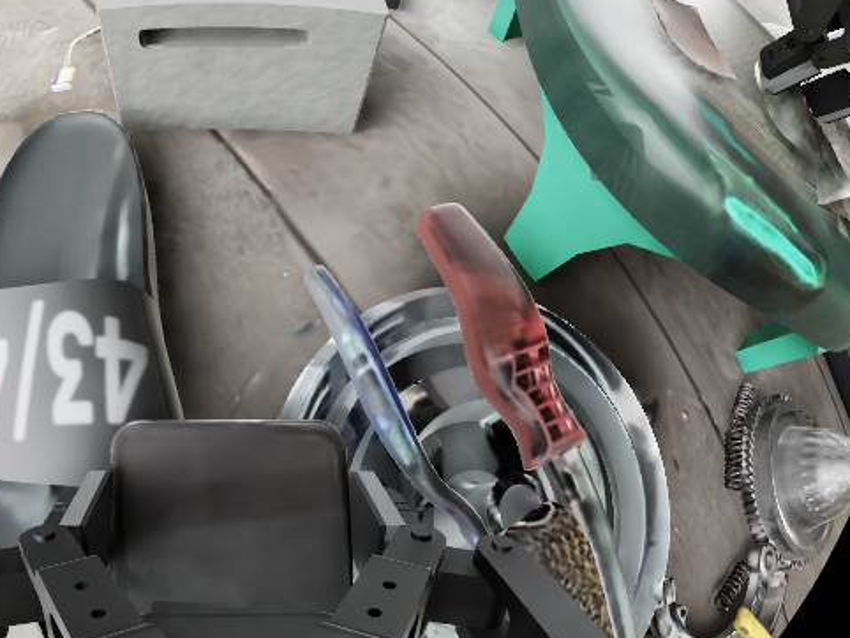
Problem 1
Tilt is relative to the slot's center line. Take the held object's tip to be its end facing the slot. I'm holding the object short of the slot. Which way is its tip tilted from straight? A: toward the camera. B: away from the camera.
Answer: B
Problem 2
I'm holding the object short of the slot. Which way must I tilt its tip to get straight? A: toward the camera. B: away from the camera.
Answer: A
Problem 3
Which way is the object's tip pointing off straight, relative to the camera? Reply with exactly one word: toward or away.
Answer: away
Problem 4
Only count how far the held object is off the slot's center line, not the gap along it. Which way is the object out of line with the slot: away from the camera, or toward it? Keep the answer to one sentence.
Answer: It is out of line away from the camera.
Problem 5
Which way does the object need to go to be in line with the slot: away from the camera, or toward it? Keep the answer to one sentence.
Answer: It needs to go toward the camera.
